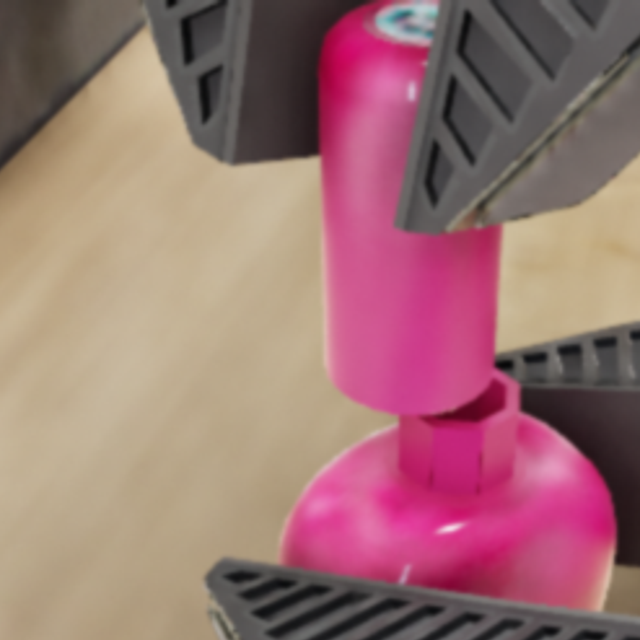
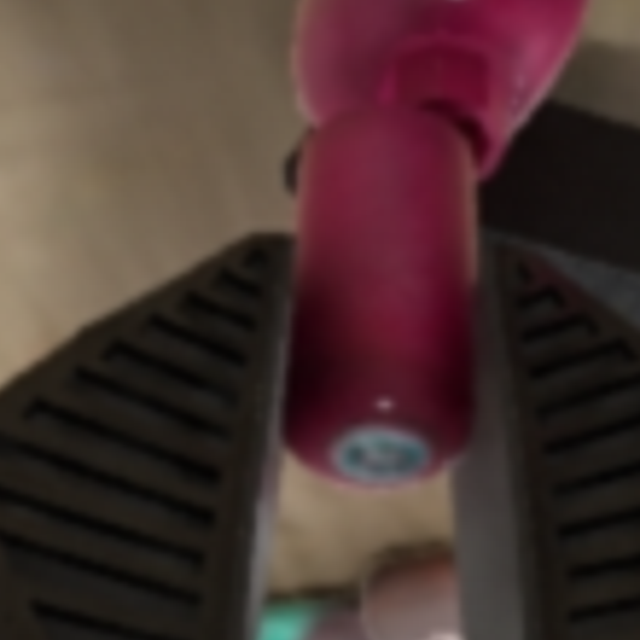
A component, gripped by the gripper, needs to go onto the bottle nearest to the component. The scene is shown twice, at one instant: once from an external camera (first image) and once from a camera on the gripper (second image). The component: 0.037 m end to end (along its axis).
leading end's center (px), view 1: (409, 368)
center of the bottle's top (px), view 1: (460, 393)
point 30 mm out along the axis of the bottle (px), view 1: (475, 121)
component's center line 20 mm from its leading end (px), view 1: (413, 195)
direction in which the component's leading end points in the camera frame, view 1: [-0.07, 0.70, 0.71]
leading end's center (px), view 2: (386, 162)
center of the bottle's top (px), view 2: (442, 146)
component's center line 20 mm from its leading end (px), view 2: (381, 311)
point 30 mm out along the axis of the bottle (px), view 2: (440, 374)
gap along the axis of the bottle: 2 mm
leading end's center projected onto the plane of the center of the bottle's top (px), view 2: (386, 151)
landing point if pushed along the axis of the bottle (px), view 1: (409, 381)
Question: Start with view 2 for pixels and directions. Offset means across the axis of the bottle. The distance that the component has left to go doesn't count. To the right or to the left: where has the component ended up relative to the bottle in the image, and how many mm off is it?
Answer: To the left, 6 mm
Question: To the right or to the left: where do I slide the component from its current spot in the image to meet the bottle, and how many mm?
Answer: To the right, 6 mm
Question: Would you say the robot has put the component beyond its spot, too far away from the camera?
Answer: Yes
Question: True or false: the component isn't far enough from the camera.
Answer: False
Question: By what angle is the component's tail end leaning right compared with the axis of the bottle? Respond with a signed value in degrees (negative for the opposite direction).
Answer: 0
